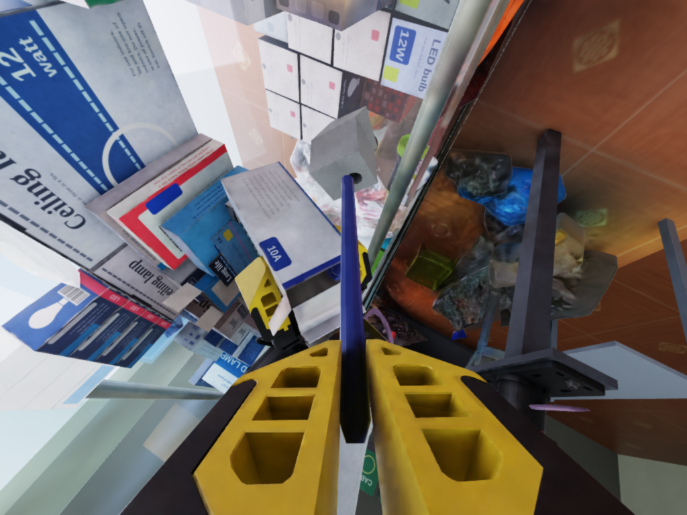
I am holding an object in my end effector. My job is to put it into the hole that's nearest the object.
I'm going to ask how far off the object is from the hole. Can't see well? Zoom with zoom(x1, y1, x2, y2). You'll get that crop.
zoom(310, 140, 410, 240)
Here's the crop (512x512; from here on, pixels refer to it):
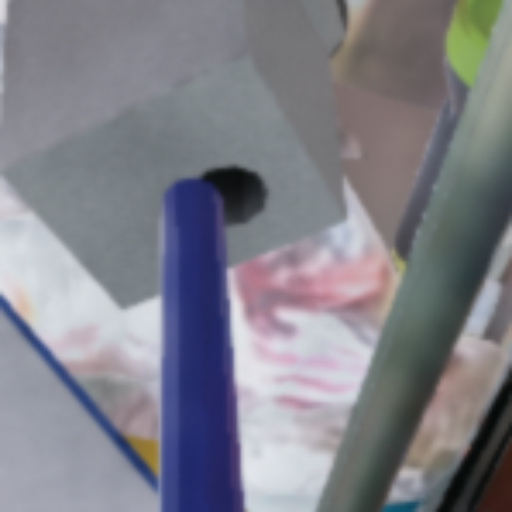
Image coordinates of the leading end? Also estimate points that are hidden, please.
(191, 204)
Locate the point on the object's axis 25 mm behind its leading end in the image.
(195, 337)
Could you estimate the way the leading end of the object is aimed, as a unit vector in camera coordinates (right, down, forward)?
[-0.01, -0.80, 0.60]
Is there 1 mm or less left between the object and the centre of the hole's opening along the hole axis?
No
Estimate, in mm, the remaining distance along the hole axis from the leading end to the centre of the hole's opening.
11 mm
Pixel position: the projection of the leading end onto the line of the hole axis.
(230, 259)
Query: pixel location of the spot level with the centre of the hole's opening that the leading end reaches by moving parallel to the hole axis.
(189, 140)
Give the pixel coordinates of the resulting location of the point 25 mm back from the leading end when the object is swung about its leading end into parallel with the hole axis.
(196, 360)
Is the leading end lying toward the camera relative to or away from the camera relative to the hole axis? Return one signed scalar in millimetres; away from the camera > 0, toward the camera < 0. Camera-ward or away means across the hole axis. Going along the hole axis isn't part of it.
-10
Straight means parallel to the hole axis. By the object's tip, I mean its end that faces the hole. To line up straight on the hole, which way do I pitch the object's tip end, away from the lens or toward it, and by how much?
Toward the lens, 8.7°
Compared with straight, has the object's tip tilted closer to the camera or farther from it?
Farther from the camera.
